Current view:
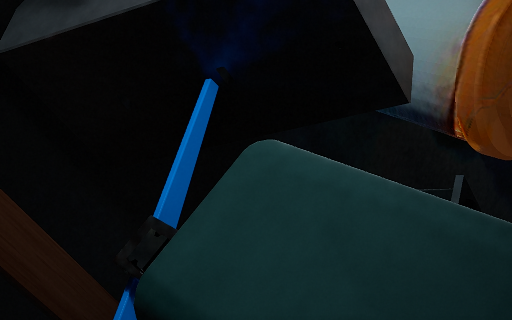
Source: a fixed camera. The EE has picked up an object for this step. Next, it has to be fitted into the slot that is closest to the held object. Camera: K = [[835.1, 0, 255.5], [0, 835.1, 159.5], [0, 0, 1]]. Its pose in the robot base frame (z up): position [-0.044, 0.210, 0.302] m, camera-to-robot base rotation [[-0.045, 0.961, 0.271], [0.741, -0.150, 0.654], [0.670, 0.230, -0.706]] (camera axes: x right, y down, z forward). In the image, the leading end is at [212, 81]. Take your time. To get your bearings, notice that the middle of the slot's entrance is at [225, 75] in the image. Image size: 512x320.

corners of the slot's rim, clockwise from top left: [215, 68], [223, 66], [235, 81], [226, 84]
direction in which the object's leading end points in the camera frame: [0.23, -0.80, 0.55]
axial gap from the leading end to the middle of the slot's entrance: 2 mm
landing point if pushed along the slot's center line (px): [213, 78]
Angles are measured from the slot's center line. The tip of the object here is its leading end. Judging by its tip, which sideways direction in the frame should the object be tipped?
Left
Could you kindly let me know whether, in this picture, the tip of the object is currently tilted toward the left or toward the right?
The tip is tilted toward the right.
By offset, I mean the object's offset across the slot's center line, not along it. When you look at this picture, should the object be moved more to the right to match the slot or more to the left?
right
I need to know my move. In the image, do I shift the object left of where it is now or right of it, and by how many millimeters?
Right of it, 4 mm
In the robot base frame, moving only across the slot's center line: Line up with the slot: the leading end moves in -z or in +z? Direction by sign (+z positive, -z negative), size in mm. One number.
4
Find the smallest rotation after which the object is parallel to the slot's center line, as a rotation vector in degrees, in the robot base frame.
[-3, -4, -1]
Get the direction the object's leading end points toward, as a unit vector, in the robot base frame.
[-0.63, 0.65, -0.42]
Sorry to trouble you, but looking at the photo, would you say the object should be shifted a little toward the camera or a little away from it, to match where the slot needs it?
toward
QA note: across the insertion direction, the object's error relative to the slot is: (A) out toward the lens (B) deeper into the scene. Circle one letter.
B
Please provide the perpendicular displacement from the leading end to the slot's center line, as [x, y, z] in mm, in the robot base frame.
[-1.8, 1.8, 4.4]
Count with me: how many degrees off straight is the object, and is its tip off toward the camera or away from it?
4 degrees, toward the camera.
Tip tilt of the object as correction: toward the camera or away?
As correction, the tip should be tilted 4° away from the camera.
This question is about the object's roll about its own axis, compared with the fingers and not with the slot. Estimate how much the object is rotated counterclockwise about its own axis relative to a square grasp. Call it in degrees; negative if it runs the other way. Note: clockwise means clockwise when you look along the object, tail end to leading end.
-2
